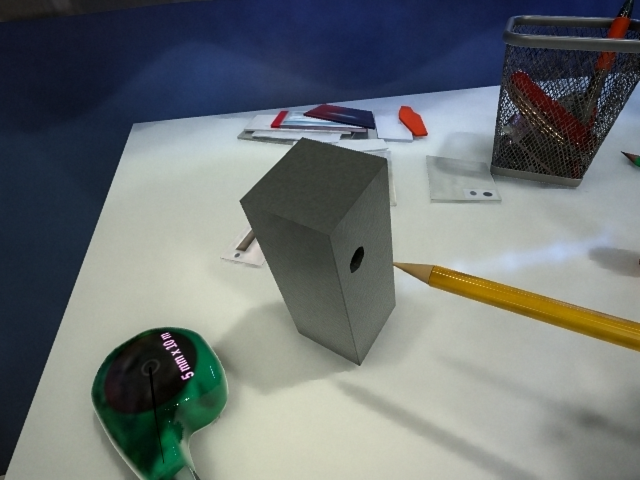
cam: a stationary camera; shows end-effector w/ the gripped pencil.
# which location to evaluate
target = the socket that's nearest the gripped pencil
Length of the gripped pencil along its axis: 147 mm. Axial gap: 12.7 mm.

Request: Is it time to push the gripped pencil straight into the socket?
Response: Not yet. Swing the gripped pencil's tail end 4 deg down in the image, pivoting on its leading end. Shift the gripped pencil 3.4 mm down in the image. Then push it straight in.
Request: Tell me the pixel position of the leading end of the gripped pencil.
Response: [392, 263]
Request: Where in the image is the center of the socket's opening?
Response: [357, 259]
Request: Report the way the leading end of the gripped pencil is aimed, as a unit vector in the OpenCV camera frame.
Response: [-0.85, -0.25, 0.46]
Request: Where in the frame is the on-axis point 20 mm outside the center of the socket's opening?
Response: [408, 280]
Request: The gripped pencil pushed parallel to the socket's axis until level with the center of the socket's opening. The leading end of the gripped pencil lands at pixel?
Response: [360, 251]
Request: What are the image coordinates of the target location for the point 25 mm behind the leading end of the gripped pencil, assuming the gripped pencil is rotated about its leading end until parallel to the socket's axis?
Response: [464, 291]
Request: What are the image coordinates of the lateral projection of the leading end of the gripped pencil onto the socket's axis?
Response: [388, 272]
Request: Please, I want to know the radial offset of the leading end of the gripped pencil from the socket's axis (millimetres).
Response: 3.4 mm
